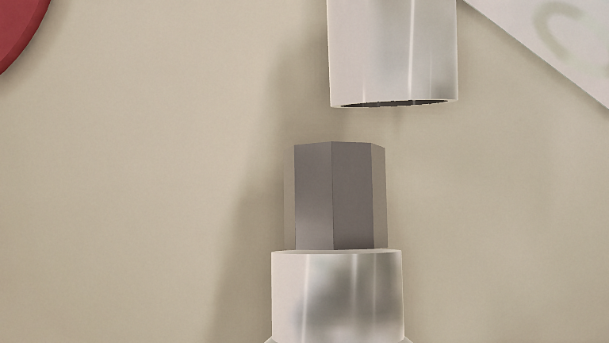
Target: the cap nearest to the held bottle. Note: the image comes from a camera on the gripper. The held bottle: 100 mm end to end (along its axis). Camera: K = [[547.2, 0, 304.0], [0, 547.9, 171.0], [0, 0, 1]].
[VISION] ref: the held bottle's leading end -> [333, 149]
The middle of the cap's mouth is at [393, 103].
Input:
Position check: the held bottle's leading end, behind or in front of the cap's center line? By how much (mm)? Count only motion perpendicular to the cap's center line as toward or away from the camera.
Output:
Can't tell exactly from this view: somewhere between 7.0 mm in front and 4.0 mm behind. I'd look again from closer, or from another side.
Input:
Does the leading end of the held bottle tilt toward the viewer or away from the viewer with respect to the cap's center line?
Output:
away
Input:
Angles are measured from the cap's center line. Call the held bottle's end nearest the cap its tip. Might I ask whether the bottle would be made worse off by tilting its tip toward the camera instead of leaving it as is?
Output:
No
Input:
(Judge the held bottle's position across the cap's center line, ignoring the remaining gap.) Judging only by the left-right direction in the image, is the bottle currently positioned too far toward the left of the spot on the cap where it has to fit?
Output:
Yes
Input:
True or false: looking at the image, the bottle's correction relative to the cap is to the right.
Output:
True
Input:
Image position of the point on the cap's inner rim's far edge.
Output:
[390, 106]
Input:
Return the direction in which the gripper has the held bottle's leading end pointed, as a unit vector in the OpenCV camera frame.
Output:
[-0.02, -0.99, 0.11]
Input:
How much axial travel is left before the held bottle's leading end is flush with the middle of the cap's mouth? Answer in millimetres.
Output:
8.5 mm
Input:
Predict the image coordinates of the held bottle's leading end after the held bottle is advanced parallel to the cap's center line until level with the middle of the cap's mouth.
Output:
[332, 105]
